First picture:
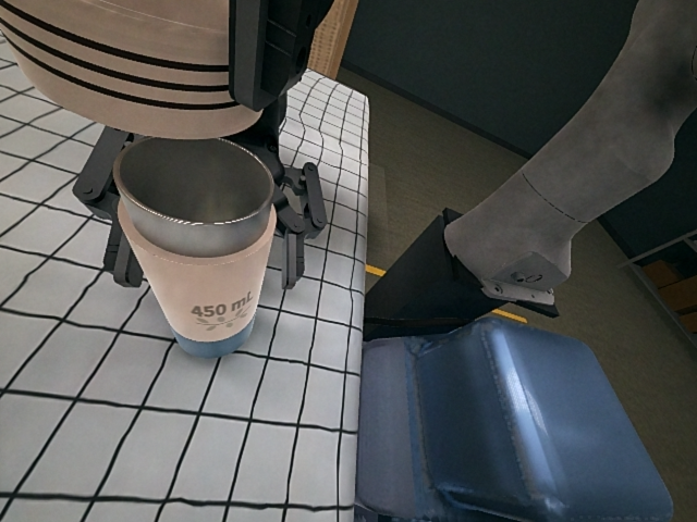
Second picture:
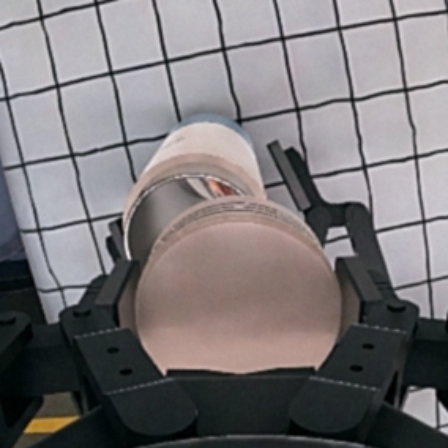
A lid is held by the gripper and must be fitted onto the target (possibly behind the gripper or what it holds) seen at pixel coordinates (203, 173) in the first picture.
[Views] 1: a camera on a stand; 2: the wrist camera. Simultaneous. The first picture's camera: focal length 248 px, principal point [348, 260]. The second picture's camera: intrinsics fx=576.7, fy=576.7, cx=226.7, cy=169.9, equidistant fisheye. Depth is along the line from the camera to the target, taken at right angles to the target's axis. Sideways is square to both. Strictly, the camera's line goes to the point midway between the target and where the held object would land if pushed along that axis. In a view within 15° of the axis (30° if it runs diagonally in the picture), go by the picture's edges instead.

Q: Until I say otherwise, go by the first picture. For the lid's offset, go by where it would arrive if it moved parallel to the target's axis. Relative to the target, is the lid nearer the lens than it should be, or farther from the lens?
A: Farther
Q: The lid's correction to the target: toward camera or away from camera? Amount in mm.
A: Toward camera, 15 mm.
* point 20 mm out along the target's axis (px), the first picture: [199, 124]
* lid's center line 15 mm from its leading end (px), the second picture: [238, 302]
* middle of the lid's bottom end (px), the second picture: [237, 285]
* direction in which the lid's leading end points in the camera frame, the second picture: [0.00, -0.17, 0.99]
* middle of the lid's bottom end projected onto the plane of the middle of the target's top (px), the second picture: [236, 258]
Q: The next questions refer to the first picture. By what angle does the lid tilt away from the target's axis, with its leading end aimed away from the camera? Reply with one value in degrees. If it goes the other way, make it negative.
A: 2.2
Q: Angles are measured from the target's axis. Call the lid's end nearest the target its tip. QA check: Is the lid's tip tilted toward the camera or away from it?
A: The tip is tilted 2.2° away from the camera.
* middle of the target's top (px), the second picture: [194, 243]
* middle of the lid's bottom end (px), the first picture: [163, 77]
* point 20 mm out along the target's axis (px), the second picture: [191, 262]
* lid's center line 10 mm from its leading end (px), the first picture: [155, 40]
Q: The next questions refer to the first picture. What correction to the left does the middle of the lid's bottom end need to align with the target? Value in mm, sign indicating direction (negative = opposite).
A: -9
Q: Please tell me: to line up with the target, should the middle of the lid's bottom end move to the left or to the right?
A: right
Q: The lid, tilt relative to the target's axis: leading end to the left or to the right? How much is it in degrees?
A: right, 1.4°
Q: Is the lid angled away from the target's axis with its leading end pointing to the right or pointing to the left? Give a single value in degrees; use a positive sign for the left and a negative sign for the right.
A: -1.4
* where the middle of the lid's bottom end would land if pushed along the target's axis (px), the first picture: [175, 147]
